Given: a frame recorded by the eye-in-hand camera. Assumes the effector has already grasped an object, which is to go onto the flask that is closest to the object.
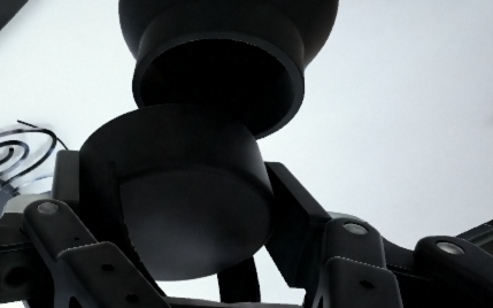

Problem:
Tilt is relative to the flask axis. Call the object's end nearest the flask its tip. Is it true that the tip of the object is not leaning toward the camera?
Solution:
Yes
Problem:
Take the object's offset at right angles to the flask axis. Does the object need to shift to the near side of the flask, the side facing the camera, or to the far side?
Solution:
near
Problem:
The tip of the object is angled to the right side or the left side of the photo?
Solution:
It is angled to the left side.
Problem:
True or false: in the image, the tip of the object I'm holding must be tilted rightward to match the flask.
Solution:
True
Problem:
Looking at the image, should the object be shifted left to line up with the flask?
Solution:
No
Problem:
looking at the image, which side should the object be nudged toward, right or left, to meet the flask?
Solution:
right
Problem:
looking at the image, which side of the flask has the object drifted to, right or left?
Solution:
left
